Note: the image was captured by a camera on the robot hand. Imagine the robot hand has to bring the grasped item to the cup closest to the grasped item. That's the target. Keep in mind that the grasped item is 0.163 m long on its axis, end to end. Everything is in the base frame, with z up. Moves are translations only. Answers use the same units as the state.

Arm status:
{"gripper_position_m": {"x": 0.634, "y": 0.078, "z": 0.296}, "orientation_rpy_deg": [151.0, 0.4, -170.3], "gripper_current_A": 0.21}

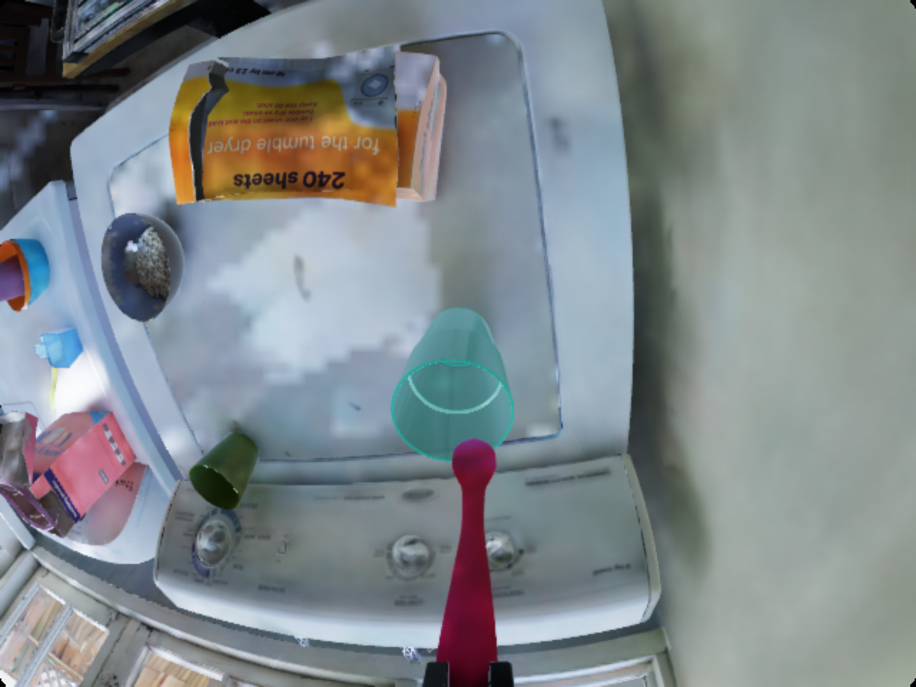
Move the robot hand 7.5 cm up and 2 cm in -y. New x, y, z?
{"x": 0.634, "y": 0.058, "z": 0.371}
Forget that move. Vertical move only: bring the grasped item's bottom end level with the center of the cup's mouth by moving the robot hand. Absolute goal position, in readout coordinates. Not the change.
{"x": 0.634, "y": 0.078, "z": 0.263}
